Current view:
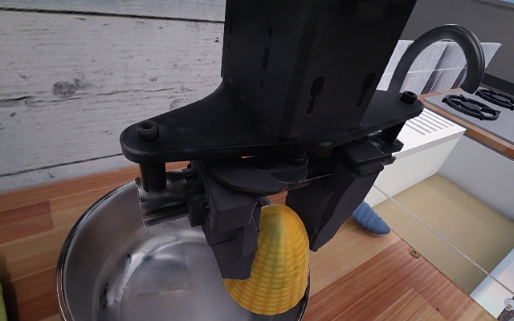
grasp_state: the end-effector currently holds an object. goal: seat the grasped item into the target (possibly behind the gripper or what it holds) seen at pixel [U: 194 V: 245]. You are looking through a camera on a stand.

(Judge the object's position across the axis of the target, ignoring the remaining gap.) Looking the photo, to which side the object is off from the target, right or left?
Right
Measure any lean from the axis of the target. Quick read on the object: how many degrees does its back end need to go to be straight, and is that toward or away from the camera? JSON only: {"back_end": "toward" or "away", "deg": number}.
{"back_end": "away", "deg": 4}
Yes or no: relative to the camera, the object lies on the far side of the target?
No
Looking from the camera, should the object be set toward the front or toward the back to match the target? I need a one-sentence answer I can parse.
It should be set toward the back.
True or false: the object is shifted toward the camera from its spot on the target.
True
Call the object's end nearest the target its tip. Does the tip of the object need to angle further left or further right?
Further left
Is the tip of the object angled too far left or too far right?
Too far right
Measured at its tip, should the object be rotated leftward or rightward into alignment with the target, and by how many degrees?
Leftward, 2°
